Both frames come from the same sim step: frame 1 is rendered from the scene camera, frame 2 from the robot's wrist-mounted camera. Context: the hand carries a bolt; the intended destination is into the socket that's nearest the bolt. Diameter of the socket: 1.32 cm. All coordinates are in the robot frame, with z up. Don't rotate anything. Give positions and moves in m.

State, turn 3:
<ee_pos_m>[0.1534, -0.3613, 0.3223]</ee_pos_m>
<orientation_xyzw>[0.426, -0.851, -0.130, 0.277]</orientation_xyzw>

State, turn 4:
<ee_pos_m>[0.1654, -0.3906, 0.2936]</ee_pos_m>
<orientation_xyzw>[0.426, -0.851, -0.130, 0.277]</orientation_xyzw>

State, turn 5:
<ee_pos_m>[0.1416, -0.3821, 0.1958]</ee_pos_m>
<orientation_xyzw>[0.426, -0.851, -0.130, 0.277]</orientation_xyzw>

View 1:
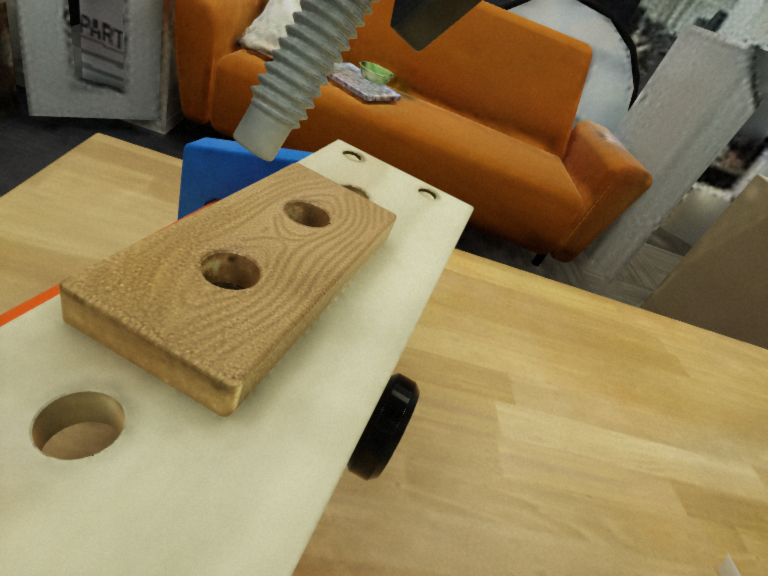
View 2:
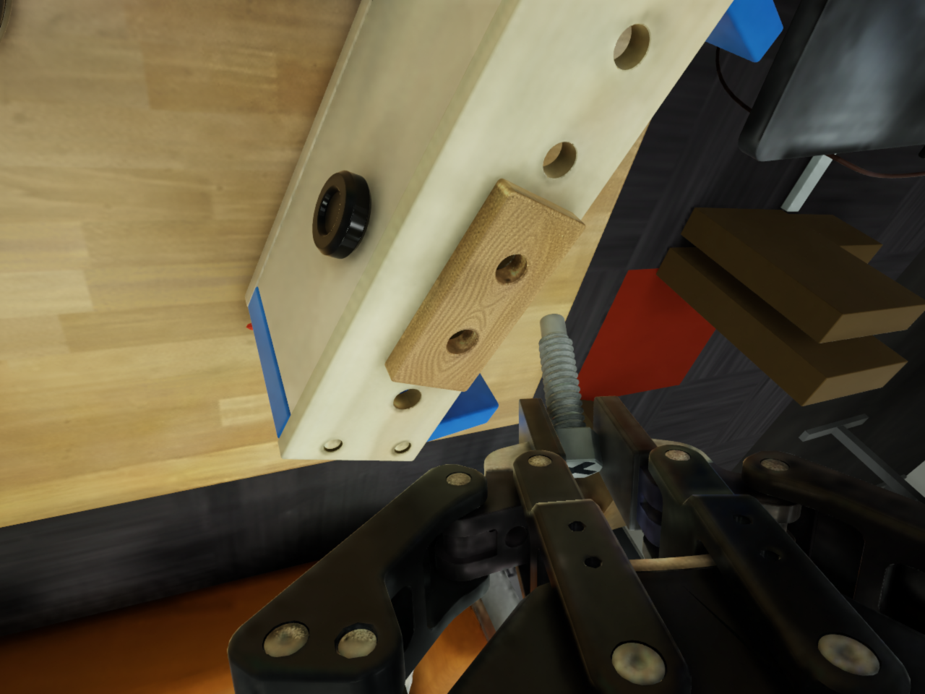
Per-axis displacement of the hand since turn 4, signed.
[-0.0238, 0.0085, -0.0978]
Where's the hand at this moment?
[0.1416, -0.3821, 0.1958]
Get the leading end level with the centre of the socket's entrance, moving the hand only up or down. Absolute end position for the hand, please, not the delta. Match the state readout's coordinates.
[0.1416, -0.3821, 0.1662]
